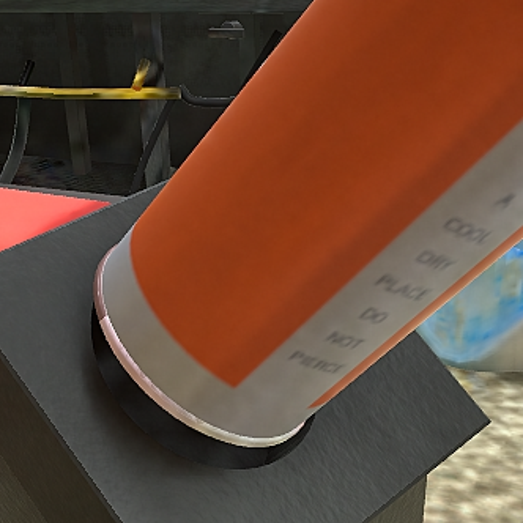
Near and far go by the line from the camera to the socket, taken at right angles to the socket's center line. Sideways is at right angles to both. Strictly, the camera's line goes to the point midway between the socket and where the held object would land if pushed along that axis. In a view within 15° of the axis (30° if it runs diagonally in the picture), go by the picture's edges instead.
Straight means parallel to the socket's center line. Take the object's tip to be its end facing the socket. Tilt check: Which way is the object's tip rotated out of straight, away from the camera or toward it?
The tip is rotated 14° toward the camera.
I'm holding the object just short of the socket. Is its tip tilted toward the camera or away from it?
Toward the camera.
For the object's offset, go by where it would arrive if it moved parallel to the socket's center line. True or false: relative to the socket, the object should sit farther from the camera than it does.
True
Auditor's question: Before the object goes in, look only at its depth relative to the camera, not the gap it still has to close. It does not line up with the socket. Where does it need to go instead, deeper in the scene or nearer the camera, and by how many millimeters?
Deeper in the scene, 5.5 mm
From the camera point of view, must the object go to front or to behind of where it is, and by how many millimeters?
To behind, 5.5 mm
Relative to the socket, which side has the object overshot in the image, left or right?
Left
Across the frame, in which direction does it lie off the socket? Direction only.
left
